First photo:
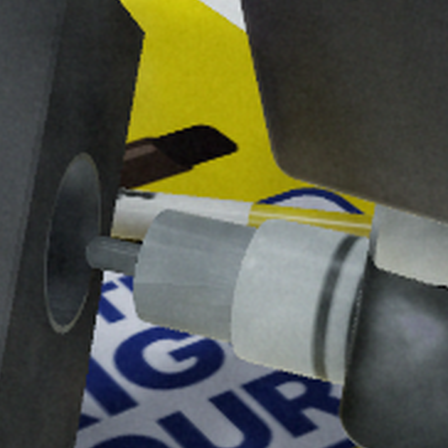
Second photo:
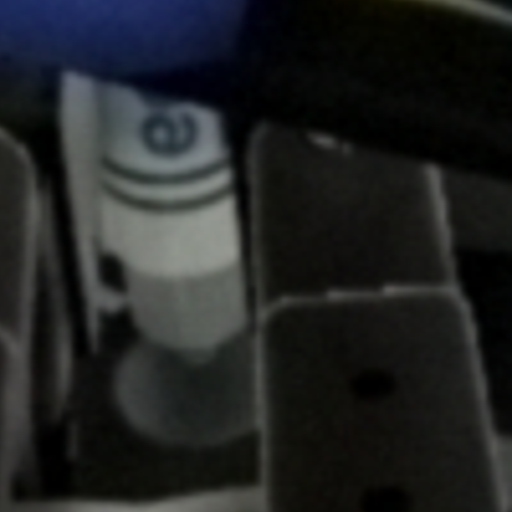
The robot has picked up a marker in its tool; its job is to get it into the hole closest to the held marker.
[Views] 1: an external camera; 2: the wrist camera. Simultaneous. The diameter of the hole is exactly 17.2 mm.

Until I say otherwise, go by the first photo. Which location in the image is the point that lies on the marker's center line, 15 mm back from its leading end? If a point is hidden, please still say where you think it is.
(222, 280)

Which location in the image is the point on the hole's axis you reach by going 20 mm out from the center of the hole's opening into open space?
(264, 266)

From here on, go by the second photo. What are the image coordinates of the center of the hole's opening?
(203, 372)

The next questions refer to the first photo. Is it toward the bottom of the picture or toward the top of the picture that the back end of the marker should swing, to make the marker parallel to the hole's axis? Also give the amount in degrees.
5 degrees up

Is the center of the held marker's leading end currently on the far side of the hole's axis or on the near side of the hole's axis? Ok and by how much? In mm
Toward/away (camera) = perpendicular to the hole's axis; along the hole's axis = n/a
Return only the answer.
0.5 mm to the far side

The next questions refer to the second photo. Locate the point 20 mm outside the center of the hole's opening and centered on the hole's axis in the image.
(155, 233)

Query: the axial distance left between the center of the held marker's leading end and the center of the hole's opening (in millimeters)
1.3

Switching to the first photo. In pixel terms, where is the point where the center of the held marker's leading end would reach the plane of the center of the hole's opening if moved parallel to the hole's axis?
(74, 247)

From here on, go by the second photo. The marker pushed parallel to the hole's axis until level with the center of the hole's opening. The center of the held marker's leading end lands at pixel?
(202, 367)

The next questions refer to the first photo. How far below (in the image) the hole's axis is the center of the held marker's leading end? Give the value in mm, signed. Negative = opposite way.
0.5

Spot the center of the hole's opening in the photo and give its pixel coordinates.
(73, 242)

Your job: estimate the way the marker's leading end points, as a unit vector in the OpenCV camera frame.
[-0.93, -0.18, 0.34]

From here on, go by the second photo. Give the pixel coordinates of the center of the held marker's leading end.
(199, 359)

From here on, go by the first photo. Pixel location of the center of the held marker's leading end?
(86, 249)

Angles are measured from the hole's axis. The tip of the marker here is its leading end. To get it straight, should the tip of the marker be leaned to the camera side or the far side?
Lean it 6° to the camera side.
